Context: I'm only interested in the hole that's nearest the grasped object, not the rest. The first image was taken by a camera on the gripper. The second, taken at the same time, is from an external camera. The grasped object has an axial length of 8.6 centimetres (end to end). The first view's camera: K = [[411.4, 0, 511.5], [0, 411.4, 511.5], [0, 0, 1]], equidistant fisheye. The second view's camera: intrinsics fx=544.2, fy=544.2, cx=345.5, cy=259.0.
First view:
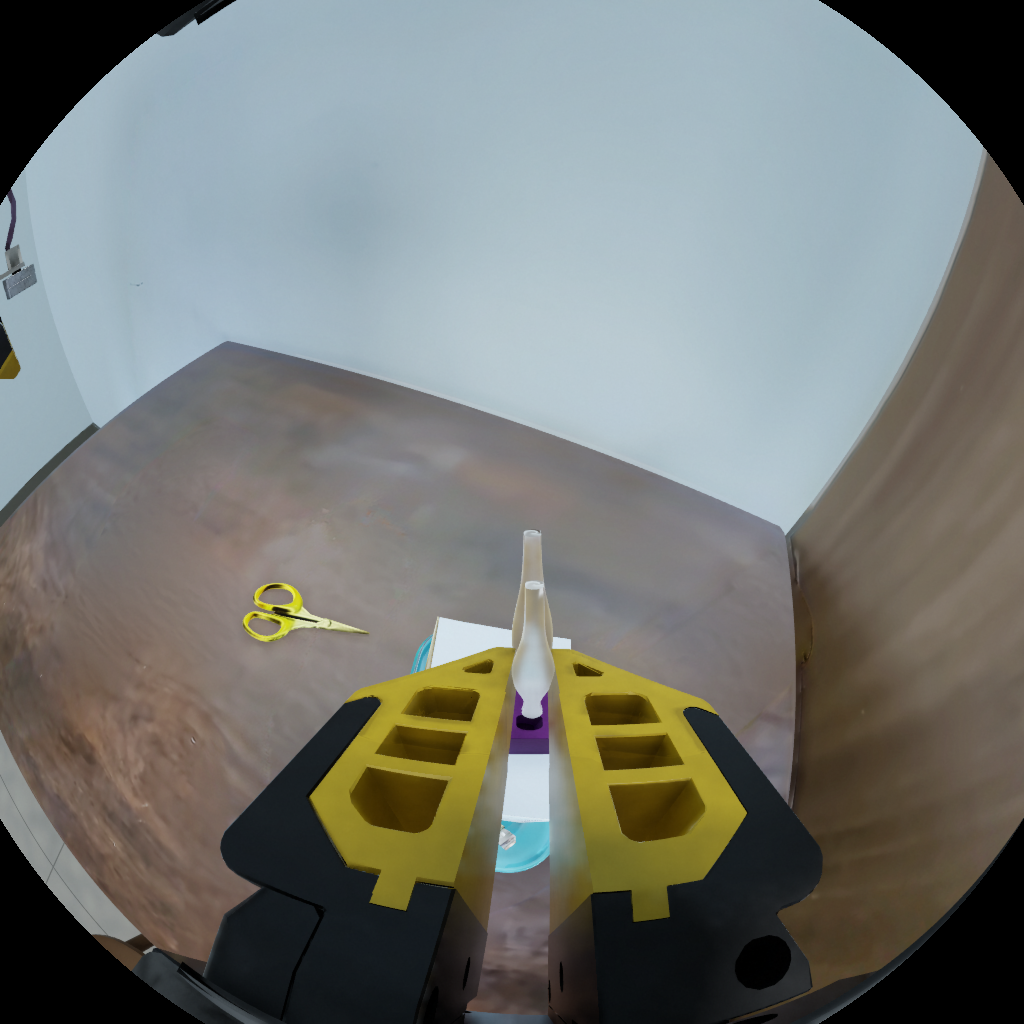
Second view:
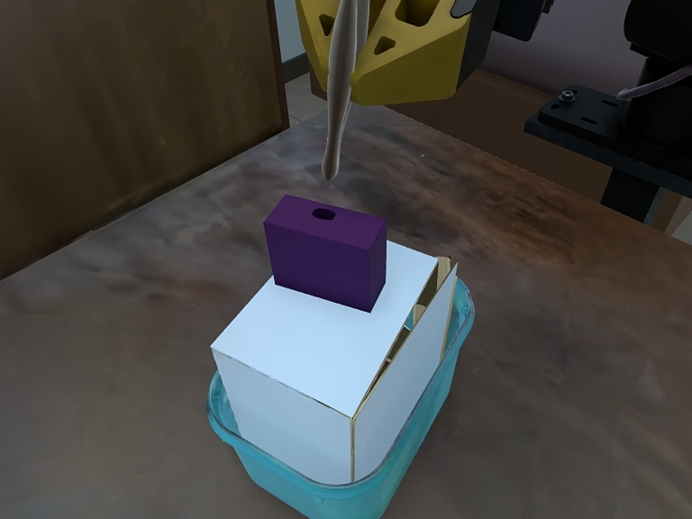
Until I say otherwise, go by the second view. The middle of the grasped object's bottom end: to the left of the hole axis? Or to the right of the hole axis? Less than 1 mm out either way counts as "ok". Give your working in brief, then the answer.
Bottom at (328, 178), hole at (323, 214)
Gap along the axis ≈ 17.2 mm
Pushed straight in, it lands at (331, 212)
Its miss has a component of 7.4 px to the right
Scale that way ≈ 2.5 px/mm
Offset = 7.4 / 2.5 = 3.0 mm
=> right
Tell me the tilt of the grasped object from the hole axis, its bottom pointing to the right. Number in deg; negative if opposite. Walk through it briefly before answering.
Bottom at (328, 178)
50 mm back along its center line: (347, 55)
If it were straight, that would be at (319, 49)
The difference has a component of 27.1 px to the right
At about 3.21 px/mm, that's 27.1 / 3.21 = 8.4 mm
Its top leans asin(8.4 / 50) = 10° that way, so its bottom points to the left
=> -10
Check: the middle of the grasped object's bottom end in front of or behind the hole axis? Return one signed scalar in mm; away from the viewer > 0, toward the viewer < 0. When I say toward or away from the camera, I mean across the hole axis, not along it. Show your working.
The second view: bottom at (328, 178), hole at (323, 214)
The first view: bottom at (532, 714), hole at (529, 722)
Let g be the gap along the axis, d the offset away from the second view's camera, and s the offset to the right in the second view
s ≈ 3.0 mm
In the second view it looks 13.4 mm out along the axis: 0.76 g + 0.65 d - 0.01 s = 13.4
In the first view it looks -0.8 mm across the axis (right is positive): 0.92 d - 0.4 s = -0.8
Solving: g = 17.3 mm, d = 0.4 mm
=> 0.4
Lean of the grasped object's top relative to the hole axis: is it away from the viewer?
no
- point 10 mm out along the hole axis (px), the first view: (535, 715)
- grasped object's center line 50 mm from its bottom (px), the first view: (532, 658)
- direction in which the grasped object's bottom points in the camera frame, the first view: [0.04, 0.67, 0.74]
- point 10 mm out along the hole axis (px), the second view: (322, 194)
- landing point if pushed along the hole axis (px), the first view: (522, 726)
